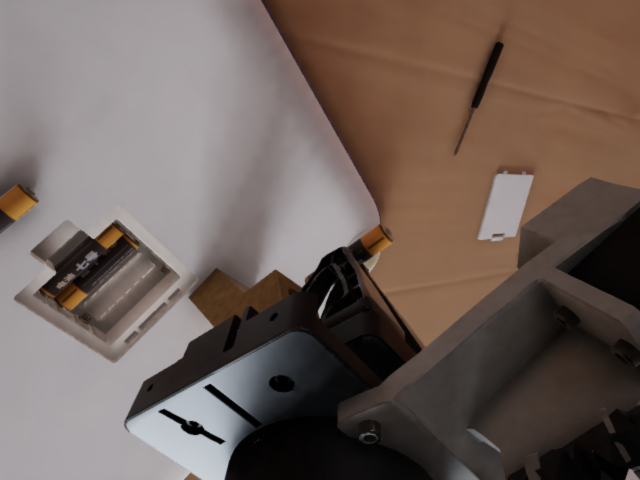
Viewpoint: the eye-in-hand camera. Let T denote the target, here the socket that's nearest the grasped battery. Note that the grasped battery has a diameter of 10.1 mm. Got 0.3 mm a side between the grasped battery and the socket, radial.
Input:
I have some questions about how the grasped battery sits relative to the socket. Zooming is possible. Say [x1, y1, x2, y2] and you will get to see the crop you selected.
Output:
[240, 210, 380, 350]
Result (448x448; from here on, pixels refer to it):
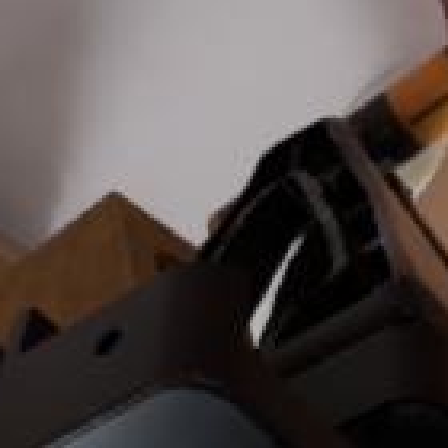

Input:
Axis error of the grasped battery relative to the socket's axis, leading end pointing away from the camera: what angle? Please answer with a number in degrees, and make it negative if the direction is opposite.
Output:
0

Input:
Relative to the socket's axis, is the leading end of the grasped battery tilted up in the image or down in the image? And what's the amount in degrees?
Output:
0°

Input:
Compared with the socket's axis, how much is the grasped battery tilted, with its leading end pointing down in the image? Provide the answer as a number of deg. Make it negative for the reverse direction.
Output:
0
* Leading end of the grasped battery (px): (227, 246)
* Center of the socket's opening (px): (178, 280)
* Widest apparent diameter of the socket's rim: 73 px
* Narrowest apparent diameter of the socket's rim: 29 px
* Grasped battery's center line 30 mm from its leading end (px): (392, 128)
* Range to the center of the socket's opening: 23.0 cm
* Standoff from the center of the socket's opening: 11 mm
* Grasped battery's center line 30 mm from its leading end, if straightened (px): (392, 127)
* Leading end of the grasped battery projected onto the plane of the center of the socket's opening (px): (172, 286)
